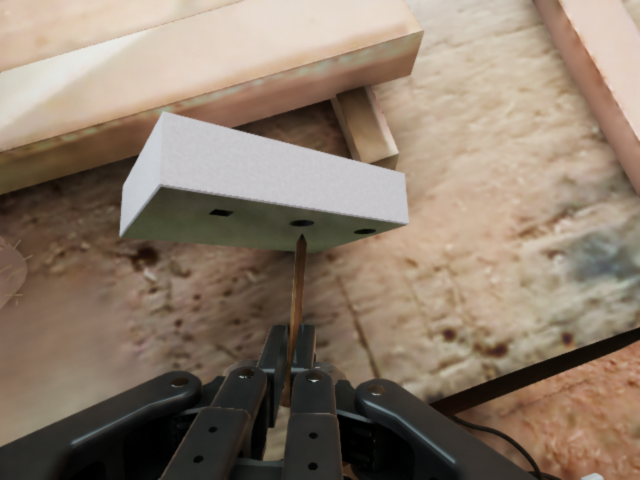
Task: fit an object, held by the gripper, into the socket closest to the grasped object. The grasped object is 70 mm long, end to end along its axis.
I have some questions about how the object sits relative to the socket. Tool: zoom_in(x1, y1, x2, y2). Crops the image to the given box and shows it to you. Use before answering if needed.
zoom_in(240, 180, 360, 300)
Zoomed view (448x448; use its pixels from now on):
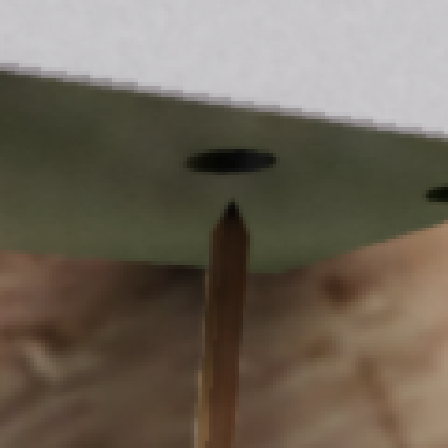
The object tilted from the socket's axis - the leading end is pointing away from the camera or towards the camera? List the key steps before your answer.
If it were straight, the object would be seen about 77° from end-on
It's seen about 84° from end-on
Its back end leans 84 - 77 = 7° away from the camera, so its leading end points towards the camera
=> towards
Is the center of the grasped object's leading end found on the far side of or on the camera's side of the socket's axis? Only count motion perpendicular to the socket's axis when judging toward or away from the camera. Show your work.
Leading end at (232, 197), socket at (230, 162)
Gap along the axis ≈ 2.7 mm
Pushed straight in, it lands at (232, 174)
Its miss has a component of 12.8 px away from the camera
Scale that way ≈ 2.21 px/mm
Offset = 12.8 / 2.21 = 5.8 mm
=> far side
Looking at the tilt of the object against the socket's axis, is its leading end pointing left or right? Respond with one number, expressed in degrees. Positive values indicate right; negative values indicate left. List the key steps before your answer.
Leading end at (232, 197)
20 mm back along its center line: (220, 374)
If it were straight, that would be at (238, 373)
The difference has a component of 18.4 px left
At about 8.96 px/mm, that's 18.4 / 8.96 = 2.1 mm
Its back end leans asin(2.1 / 20) = 6° that way, so its leading end points right
=> 6
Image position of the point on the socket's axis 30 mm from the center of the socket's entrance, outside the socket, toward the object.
(238, 436)
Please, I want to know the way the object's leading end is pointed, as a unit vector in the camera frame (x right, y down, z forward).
[0.07, -0.99, 0.09]
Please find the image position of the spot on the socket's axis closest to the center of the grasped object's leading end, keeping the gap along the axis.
(231, 185)
